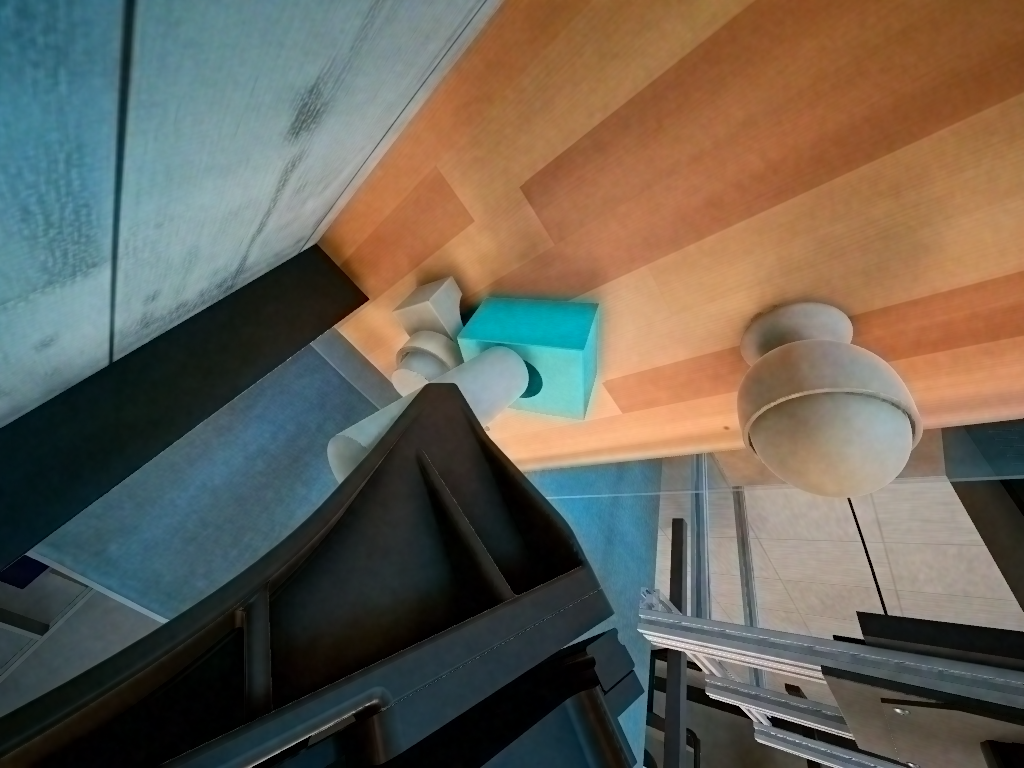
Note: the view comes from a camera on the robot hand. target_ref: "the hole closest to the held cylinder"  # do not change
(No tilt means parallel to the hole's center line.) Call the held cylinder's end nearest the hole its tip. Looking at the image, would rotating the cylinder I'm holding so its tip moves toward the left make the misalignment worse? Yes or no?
No

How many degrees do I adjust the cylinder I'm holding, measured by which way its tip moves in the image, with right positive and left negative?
-15.6°

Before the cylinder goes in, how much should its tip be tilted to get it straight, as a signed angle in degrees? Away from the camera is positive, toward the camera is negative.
-13.6°

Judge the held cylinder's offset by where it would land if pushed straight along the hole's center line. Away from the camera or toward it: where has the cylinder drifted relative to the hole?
Toward it

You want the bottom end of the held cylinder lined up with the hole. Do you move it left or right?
Right

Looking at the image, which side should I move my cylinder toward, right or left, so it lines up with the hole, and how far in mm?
Right, 7 mm

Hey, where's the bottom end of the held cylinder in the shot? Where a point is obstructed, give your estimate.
[503, 373]

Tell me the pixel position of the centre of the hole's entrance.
[515, 378]

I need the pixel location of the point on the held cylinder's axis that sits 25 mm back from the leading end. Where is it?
[476, 392]

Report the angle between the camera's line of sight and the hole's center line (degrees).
47.9°

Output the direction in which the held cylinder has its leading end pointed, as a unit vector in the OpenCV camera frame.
[0.48, -0.38, 0.79]

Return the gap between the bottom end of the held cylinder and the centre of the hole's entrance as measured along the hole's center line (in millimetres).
5 mm

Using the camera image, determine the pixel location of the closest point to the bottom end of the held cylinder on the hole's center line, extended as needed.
[512, 384]

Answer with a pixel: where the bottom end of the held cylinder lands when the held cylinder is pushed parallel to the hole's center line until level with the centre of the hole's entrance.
[507, 366]

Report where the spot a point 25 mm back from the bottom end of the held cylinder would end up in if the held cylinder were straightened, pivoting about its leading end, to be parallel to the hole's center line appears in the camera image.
[484, 408]
